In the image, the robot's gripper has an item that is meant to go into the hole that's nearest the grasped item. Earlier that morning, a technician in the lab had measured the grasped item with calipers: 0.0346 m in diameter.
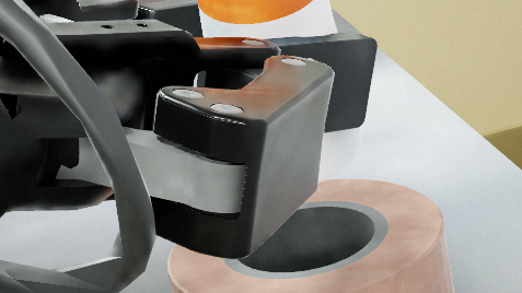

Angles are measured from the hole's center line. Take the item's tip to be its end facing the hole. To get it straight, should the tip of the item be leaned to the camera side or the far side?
Lean it 13° to the camera side.

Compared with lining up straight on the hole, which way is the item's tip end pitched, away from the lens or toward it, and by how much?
Away from the lens, 13°

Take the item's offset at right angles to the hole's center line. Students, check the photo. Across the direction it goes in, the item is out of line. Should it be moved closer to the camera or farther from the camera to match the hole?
Closer

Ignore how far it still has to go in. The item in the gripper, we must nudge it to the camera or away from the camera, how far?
To the camera, 1.4 mm.

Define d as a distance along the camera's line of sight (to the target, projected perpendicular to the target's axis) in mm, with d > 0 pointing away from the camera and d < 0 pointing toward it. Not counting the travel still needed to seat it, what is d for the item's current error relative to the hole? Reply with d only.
1.4

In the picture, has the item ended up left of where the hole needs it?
No

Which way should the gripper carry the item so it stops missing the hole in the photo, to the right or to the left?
It should carry it to the left.
